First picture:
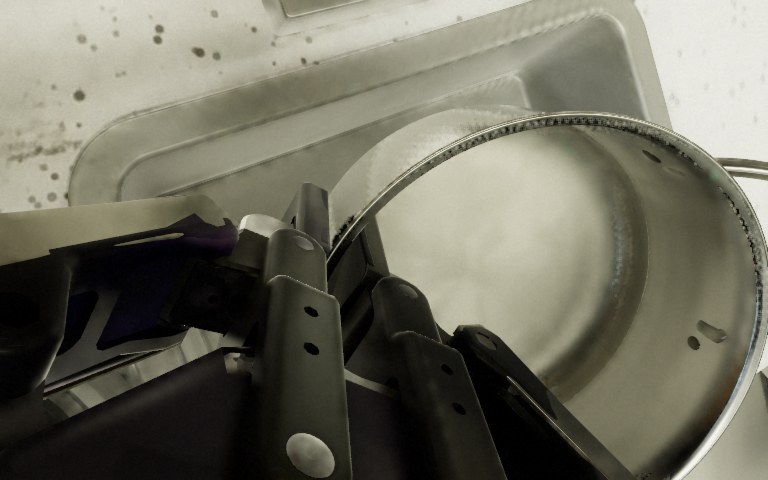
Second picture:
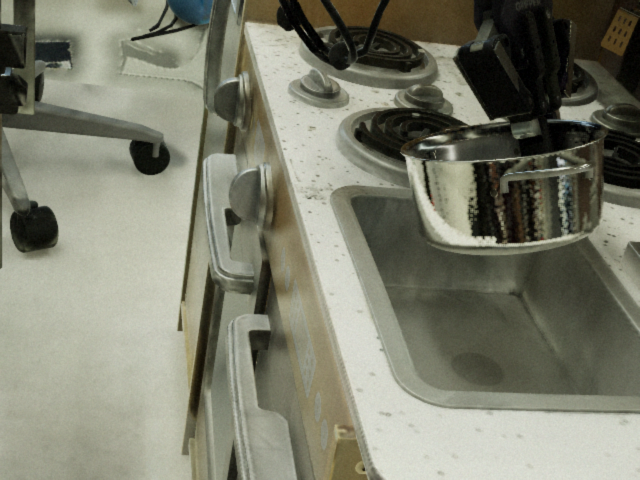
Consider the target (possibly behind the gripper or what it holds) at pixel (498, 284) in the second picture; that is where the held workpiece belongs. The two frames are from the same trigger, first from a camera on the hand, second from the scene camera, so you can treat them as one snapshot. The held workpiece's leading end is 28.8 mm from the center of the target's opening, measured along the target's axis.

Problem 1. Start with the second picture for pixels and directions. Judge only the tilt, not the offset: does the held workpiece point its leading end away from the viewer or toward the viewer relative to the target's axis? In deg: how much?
toward, 10 deg
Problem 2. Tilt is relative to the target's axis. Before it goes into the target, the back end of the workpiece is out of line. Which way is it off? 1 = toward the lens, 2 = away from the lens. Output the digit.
2
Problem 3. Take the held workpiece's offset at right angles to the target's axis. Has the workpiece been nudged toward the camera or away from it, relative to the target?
Away from it
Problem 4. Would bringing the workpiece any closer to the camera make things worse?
No
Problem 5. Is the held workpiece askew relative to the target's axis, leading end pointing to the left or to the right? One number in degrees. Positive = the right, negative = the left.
20
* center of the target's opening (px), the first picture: (468, 265)
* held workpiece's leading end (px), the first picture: (467, 272)
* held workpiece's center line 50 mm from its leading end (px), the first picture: (525, 344)
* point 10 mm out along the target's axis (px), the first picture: (482, 267)
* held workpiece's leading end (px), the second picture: (509, 233)
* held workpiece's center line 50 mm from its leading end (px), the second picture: (503, 158)
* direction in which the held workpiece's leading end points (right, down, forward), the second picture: [0.12, 0.96, 0.25]
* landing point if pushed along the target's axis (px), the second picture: (499, 271)
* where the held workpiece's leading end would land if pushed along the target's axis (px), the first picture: (430, 267)
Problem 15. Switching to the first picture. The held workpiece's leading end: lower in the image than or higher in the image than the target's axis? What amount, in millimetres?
lower, 2.6 mm
